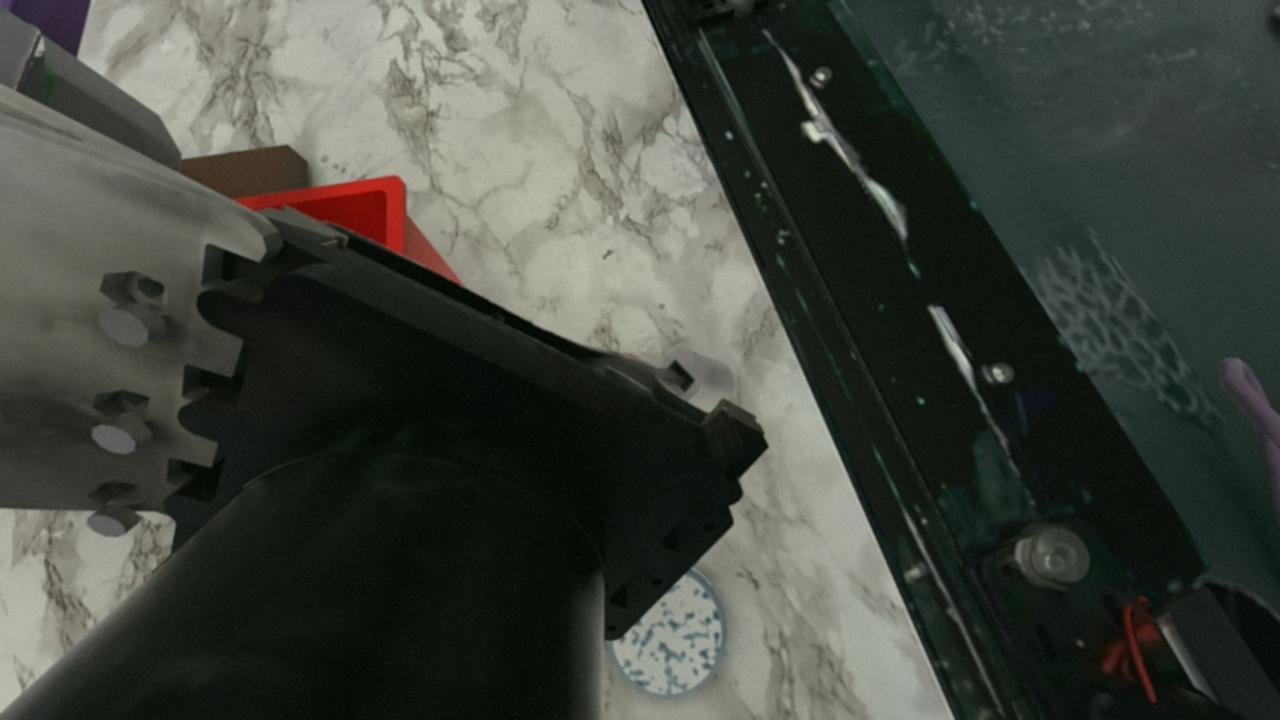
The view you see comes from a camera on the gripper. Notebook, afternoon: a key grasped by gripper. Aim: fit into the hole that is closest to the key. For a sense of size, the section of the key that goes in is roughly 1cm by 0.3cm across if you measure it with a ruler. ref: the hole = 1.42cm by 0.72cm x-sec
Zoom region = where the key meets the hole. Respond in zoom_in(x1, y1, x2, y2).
zoom_in(650, 330, 750, 430)
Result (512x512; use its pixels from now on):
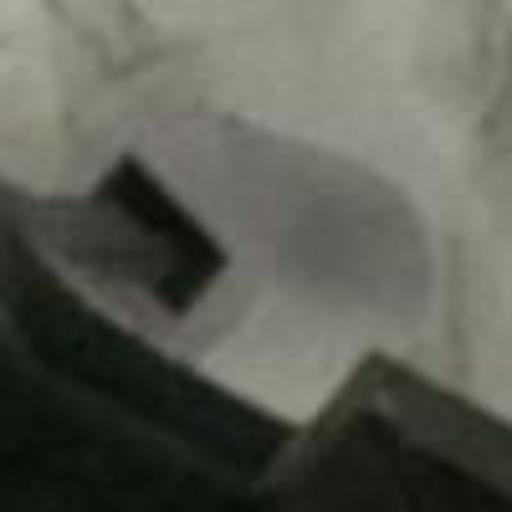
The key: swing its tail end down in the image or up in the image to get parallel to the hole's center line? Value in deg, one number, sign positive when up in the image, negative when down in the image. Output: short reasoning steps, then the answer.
Leading end at [141, 238]
10 mm back along its center line: [87, 239]
If it were straight, that would be at [87, 225]
The difference has a component of 13.9 px down in the image
At about 10.6 px/mm, that's 13.9 / 10.6 = 1.3 mm
Its tail end leans asin(1.3 / 10) = 7° that way, so its leading end points up in the image
=> 7
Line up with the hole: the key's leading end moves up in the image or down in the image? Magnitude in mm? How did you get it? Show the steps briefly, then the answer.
Leading end at [141, 238], hole at [152, 233]
Gap along the axis ≈ 1.5 mm
Pushed straight in, it lands at [149, 240]
Its miss has a component of 8.0 px down in the image
Scale that way ≈ 10.11 px/mm
Offset = 8.0 / 10.11 = 0.8 mm
=> 0.8 mm up
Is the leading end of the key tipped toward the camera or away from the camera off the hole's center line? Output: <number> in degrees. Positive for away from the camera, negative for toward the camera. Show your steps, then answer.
If it were straight, the key would be seen about 31° from end-on
It's seen about 30° from end-on
Its tail end leans 31 - 30 = 1° toward the camera, so its leading end points away from the camera
=> 1
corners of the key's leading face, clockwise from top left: [117, 200], [178, 261], [166, 277], [105, 216]
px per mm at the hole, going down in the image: 10.1
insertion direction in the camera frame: [0.58, 0.16, 0.80]
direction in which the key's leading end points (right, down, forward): [0.59, 0.03, 0.81]
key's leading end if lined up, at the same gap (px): [145, 231]
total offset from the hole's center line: 0.8 mm
